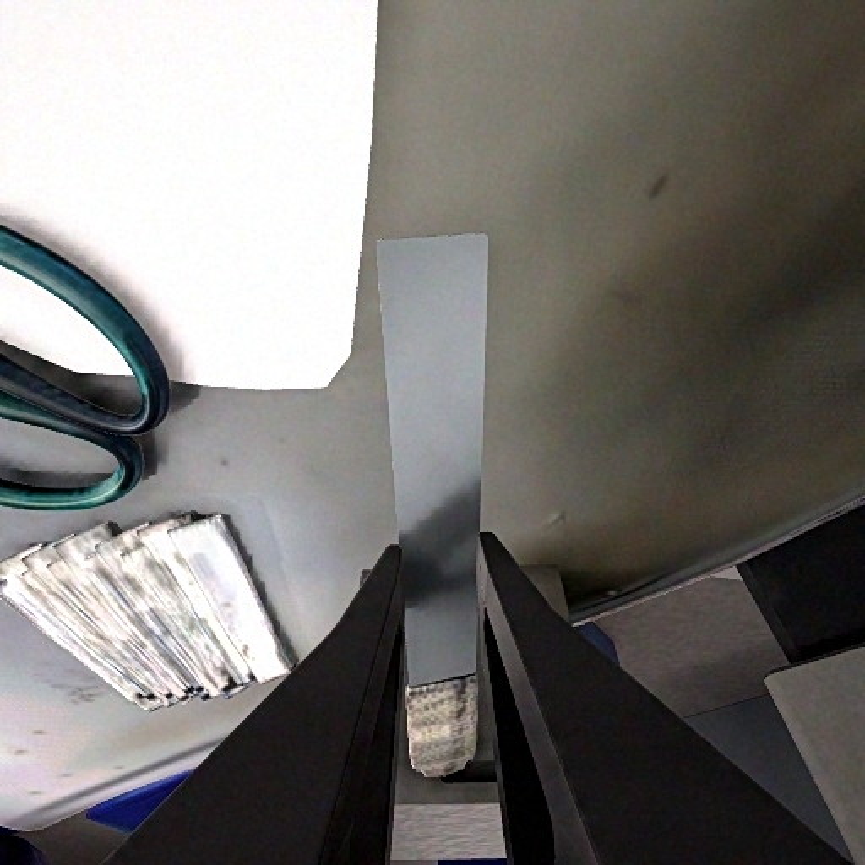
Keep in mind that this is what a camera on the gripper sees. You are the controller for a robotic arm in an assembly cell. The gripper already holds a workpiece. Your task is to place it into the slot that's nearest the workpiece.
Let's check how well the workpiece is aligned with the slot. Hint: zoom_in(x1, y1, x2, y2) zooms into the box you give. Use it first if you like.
zoom_in(340, 560, 570, 790)
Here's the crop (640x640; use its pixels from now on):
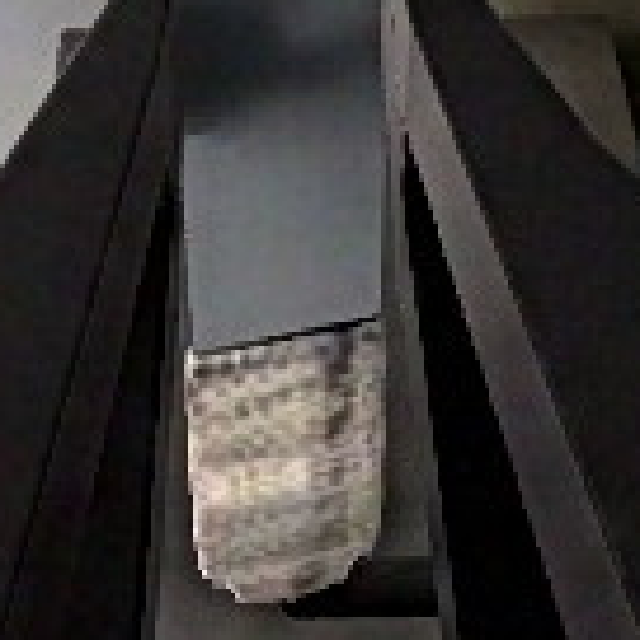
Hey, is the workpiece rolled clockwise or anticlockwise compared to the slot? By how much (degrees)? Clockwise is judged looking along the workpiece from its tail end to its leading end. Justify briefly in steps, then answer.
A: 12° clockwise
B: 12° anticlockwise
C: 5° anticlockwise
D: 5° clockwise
Across its leading end, its midline runs from (235, 600) to (346, 574)
Matched to the slot, that would run from (234, 588) to (348, 586)
So it's rolled about 12° anticlockwise
Final answer: B
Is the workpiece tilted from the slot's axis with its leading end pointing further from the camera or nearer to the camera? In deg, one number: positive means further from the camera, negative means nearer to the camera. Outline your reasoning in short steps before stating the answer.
If it were straight, the workpiece would be seen about 19° from end-on
It's seen about 27° from end-on
Its tail end leans 27 - 19 = 8° further from the camera, so its leading end points nearer to the camera
Final answer: -8
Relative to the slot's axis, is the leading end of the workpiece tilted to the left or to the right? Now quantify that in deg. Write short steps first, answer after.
Leading end at (291, 587)
50 mm back along its center line: (284, 287)
If it were straight, that would be at (277, 362)
The difference has a component of 5.3 px to the right
At about 11.55 px/mm, that's 5.3 / 11.55 = 0.5 mm
Its tail end leans asin(0.5 / 50) = 1° that way, so its leading end points to the left
Final answer: left, 1°
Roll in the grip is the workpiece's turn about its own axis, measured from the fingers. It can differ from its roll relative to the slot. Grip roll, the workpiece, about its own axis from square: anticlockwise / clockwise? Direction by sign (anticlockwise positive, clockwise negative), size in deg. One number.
+12
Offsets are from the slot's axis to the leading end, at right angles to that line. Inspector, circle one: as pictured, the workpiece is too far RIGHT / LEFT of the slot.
Left
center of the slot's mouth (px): (387, 587)
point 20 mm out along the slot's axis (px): (391, 509)
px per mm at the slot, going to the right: 9.5
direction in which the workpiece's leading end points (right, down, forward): [0.02, 0.86, 0.51]
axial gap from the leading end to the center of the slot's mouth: 0.5 mm
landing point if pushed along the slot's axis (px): (291, 589)
